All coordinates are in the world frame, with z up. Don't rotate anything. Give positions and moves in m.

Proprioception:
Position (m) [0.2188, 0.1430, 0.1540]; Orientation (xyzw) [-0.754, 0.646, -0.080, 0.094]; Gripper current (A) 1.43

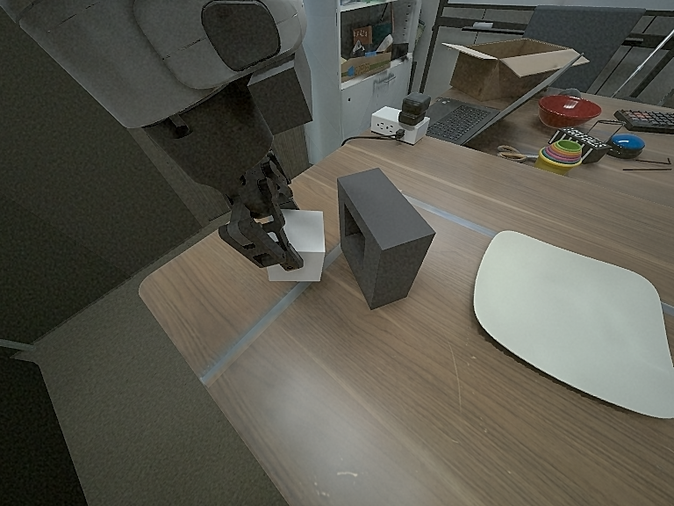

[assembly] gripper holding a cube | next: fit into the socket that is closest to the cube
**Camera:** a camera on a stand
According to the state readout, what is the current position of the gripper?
[0.2188, 0.1430, 0.1540]

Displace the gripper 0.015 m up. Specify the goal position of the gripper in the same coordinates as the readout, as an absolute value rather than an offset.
[0.2188, 0.1430, 0.1690]
